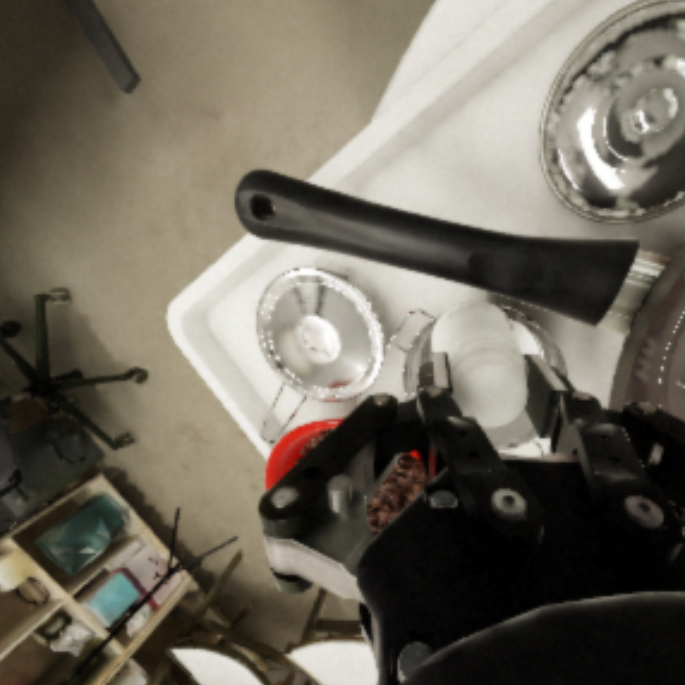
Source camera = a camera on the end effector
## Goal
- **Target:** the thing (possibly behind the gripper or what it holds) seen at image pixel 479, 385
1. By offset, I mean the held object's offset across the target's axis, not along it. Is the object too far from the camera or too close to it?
Too close to the camera, by 30.1 mm.
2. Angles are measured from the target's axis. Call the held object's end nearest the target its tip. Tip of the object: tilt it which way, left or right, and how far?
13° to the right
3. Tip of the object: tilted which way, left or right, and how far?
13° to the left
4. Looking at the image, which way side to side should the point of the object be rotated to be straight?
Right
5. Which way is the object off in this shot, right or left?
It's off to the left.
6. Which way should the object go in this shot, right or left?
It should go right.
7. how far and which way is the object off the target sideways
10.5 mm left
